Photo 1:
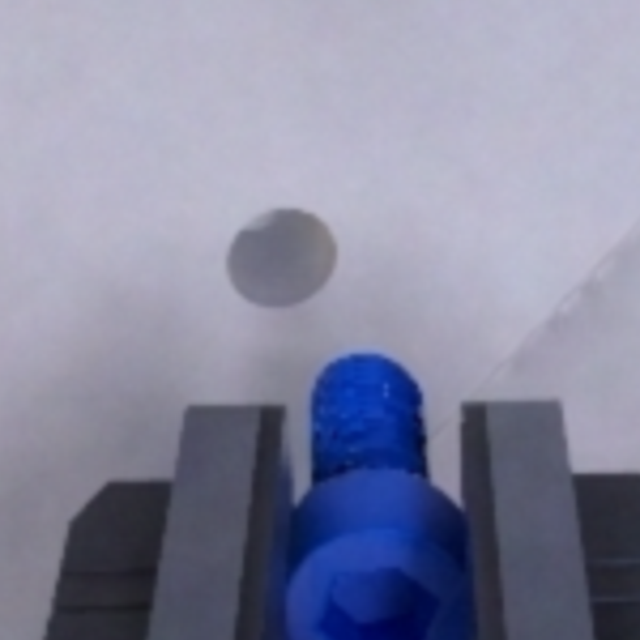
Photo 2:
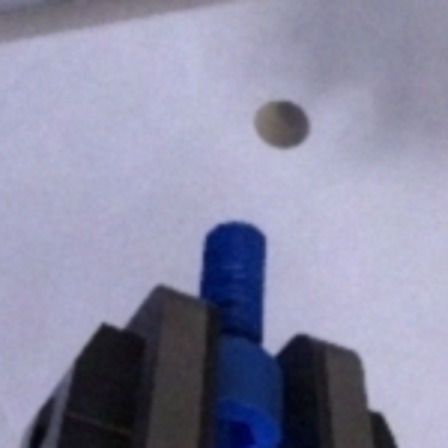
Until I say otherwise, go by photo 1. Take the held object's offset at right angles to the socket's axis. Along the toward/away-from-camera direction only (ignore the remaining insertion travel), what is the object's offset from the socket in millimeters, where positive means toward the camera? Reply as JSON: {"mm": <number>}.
{"mm": 2}
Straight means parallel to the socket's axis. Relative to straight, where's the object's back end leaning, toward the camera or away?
It's leaning toward the camera.
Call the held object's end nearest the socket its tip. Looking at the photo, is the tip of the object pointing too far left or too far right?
It's pointing too far right.
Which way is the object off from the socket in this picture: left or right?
right
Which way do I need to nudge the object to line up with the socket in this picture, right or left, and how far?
Left, 2 mm
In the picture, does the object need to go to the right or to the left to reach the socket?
It needs to go to the left.
